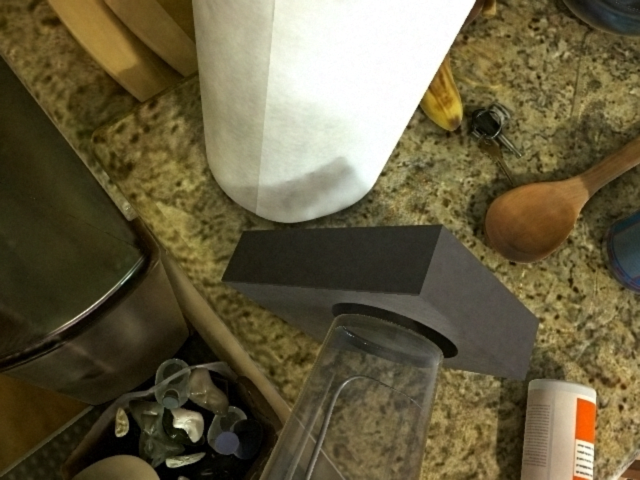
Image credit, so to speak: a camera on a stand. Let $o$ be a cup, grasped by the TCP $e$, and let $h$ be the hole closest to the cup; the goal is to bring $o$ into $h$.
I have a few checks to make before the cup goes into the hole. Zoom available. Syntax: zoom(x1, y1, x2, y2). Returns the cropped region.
zoom(240, 210, 510, 480)
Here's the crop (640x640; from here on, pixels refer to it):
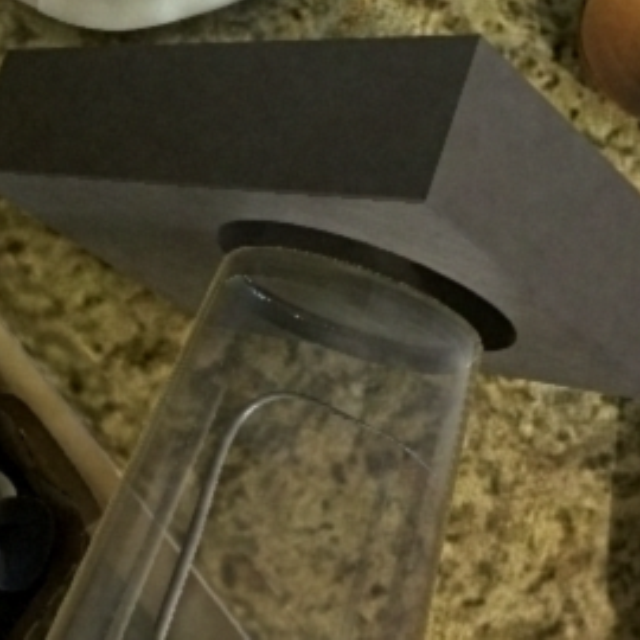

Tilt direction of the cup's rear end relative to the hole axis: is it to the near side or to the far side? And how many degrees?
0°

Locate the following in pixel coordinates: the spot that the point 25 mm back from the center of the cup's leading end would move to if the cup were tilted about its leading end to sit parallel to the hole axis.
(322, 387)

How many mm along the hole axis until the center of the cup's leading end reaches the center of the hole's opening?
2.1 mm

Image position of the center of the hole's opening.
(362, 288)

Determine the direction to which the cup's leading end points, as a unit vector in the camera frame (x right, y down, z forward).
[0.34, -0.88, 0.34]

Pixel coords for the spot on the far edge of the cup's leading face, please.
(343, 325)

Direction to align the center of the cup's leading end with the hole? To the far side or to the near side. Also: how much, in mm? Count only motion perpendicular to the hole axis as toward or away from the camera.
Hard to tell from this view: somewhere between 13.0 mm to the near side and 2.0 mm to the near side. I'd look again from closer, or from another side.

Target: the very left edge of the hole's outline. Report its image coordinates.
(215, 235)

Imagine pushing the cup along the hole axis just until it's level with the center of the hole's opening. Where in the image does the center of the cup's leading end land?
(355, 290)
